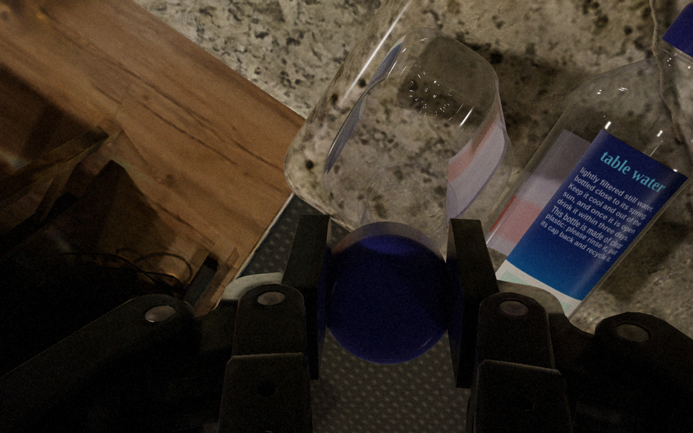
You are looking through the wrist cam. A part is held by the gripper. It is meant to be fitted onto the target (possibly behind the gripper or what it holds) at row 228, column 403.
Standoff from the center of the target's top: 31.5 mm
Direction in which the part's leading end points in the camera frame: [0.04, -0.16, 0.99]
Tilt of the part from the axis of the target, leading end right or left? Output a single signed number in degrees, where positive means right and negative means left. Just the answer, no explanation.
-4
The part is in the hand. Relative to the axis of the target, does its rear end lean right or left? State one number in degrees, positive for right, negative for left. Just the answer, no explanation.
4
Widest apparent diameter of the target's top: 86 px
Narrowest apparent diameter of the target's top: 77 px
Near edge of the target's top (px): [411, 189]
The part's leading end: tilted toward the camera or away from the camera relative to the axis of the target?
Away
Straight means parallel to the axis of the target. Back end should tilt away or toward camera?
away
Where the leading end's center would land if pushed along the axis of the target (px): [397, 228]
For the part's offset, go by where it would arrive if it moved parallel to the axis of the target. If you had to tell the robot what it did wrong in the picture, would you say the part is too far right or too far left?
I'd say it's too far left.
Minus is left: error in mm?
-1.5 mm
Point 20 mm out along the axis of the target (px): [396, 260]
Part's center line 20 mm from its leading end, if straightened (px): [376, 326]
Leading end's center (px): [386, 282]
